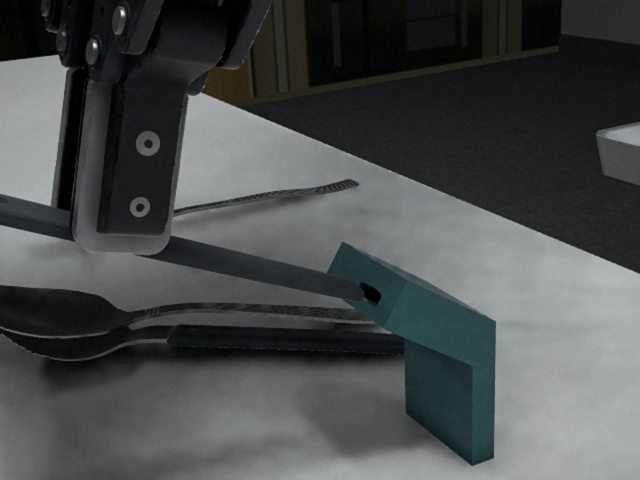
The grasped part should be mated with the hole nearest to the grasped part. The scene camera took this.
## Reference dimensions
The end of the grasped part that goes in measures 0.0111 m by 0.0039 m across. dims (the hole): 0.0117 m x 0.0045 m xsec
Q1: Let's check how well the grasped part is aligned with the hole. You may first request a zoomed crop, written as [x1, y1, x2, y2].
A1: [240, 200, 440, 400]
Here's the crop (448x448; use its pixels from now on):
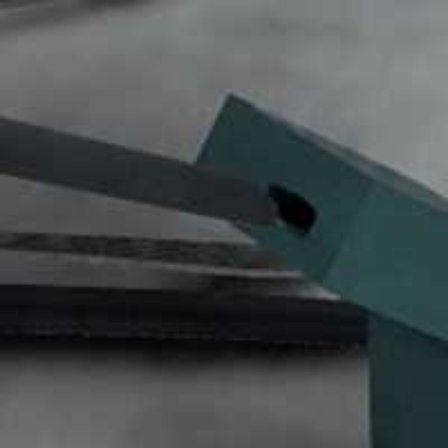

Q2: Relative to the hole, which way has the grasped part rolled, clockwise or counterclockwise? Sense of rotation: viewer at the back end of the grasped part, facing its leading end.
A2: Clockwise

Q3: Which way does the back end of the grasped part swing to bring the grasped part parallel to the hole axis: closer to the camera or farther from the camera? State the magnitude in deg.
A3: Closer, 1°

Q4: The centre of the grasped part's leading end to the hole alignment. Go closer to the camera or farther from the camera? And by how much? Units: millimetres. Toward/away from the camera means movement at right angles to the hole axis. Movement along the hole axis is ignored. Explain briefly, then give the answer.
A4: Leading end at (262, 203), hole at (288, 209)
Gap along the axis ≈ 5.4 mm
Pushed straight in, it lands at (294, 216)
Its miss has a component of 8.6 px closer to the camera
Scale that way ≈ 4.83 px/mm
Offset = 8.6 / 4.83 = 1.8 mm
Final answer: Farther, 1.8 mm

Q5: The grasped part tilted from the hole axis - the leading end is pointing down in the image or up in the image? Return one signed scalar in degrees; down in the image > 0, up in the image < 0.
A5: -9
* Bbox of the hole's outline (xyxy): [260, 183, 316, 238]
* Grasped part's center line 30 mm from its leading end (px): (58, 155)
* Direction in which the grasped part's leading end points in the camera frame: [0.82, 0.21, 0.54]
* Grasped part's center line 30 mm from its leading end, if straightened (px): (73, 120)
